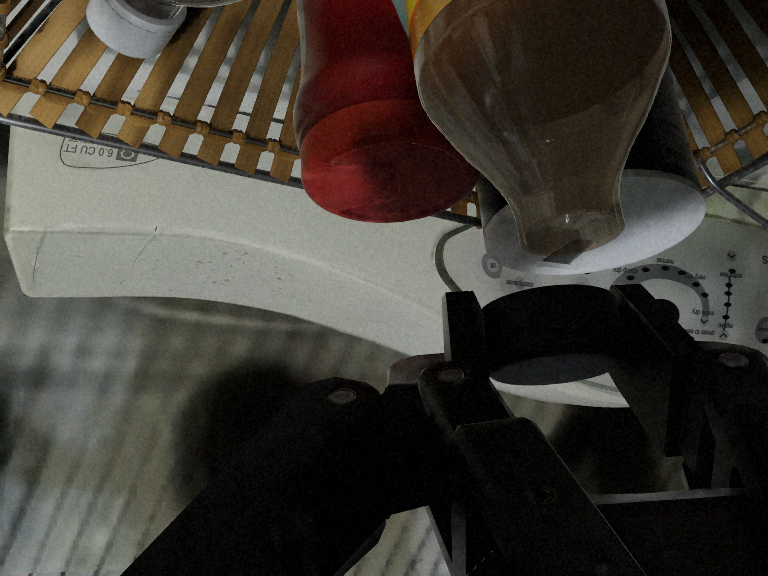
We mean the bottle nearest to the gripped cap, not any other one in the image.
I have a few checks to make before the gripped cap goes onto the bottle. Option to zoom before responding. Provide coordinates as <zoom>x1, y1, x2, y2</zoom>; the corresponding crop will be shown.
<zoom>348, 70, 768, 490</zoom>
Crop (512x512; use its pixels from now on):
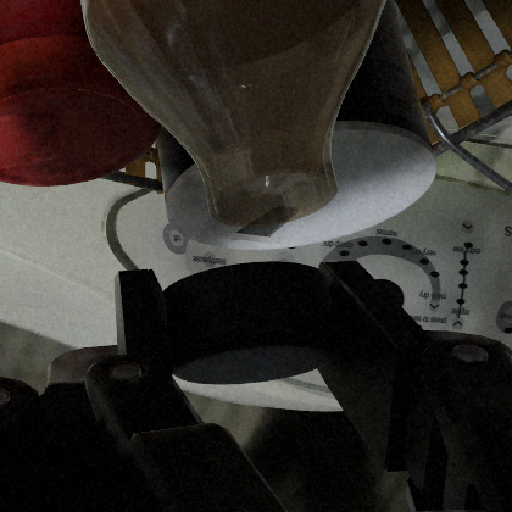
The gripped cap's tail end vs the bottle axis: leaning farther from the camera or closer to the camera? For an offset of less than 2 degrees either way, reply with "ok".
ok
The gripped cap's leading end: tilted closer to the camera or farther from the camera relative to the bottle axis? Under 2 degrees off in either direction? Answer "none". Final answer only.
none
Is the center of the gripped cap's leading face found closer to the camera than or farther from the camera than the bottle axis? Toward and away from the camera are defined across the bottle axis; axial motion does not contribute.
Closer
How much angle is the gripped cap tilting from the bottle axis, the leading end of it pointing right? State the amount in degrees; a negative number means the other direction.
0
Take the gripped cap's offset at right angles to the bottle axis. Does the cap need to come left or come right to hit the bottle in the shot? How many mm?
Right, 8.4 mm
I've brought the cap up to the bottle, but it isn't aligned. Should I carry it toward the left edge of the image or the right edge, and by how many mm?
The right edge, 8.4 mm
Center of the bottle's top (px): [272, 200]
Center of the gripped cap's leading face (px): [241, 290]
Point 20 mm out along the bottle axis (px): [287, 291]
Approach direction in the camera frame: [-0.05, -0.92, 0.38]
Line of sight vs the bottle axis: 65 degrees
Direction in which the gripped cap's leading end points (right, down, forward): [-0.05, -0.93, 0.36]
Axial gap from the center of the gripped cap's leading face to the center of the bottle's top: 25.1 mm
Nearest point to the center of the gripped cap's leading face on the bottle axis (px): [291, 315]
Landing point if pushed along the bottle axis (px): [223, 167]
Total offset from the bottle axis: 20.2 mm
